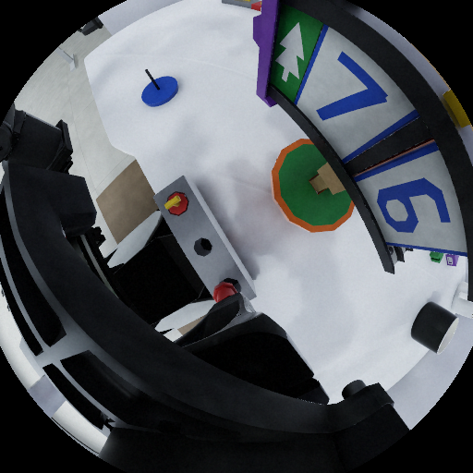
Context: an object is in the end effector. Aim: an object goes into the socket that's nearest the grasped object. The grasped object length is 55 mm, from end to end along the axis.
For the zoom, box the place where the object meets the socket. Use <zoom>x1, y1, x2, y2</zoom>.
<zoom>160, 250, 260, 350</zoom>
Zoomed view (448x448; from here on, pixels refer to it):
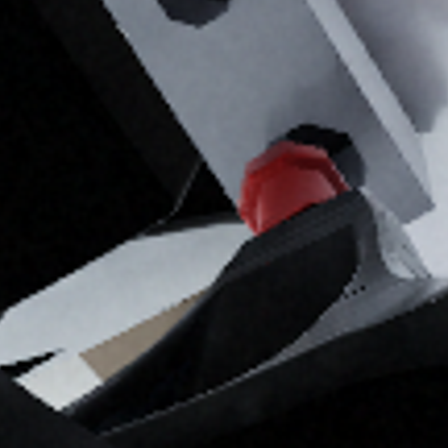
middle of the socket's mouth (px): x=313, y=174
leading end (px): x=290, y=190
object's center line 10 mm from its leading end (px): x=297, y=206
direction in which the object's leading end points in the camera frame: [-0.18, 0.03, 0.98]
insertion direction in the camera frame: [0.02, -0.09, 1.00]
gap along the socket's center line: 13.9 mm
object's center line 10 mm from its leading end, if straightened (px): x=286, y=212
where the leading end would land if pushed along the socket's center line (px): x=296, y=164

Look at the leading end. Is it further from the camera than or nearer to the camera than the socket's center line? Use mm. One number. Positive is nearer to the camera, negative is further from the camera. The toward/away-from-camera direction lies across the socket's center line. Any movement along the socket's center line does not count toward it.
1.7

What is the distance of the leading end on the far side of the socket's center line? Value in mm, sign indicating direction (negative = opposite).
-1.7

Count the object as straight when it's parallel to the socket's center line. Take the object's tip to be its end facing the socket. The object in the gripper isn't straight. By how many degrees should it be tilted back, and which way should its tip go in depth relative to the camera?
8.7°, tip toward the camera

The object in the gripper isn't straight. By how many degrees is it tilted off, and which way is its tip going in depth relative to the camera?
8.7°, tip away from the camera
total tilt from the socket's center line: 13.1 deg
